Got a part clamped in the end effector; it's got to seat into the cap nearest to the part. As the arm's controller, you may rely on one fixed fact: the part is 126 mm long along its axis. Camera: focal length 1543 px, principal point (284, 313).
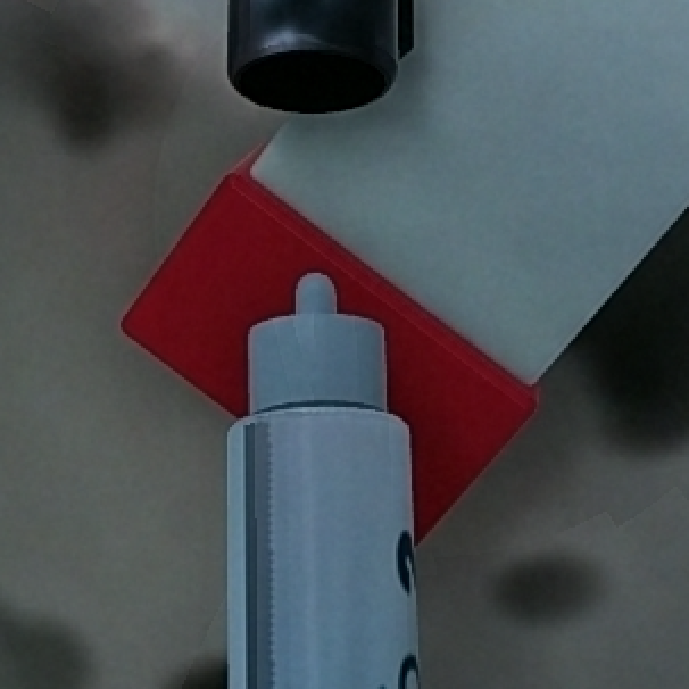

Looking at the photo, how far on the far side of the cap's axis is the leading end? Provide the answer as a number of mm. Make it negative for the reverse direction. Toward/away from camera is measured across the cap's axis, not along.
1.8

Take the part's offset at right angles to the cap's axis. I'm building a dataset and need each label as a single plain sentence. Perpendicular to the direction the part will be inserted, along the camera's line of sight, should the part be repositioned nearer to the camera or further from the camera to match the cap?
It should be repositioned nearer to the camera.

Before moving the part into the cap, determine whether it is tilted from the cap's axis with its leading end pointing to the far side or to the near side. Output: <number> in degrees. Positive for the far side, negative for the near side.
1.3

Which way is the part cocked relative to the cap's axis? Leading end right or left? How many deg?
1.5° left

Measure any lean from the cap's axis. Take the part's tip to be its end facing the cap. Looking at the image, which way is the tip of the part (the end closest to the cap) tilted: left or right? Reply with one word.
left
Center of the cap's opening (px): (312, 84)
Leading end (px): (315, 273)
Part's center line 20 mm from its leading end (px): (320, 508)
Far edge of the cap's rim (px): (312, 113)
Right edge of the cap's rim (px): (386, 84)
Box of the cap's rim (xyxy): [239, 52, 385, 112]
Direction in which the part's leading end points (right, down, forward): [-0.02, -0.96, 0.29]
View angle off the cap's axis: 66.1°
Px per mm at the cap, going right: 11.5
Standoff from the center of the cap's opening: 16.6 mm
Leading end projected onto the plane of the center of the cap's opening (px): (315, 92)
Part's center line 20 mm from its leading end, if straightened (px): (314, 508)
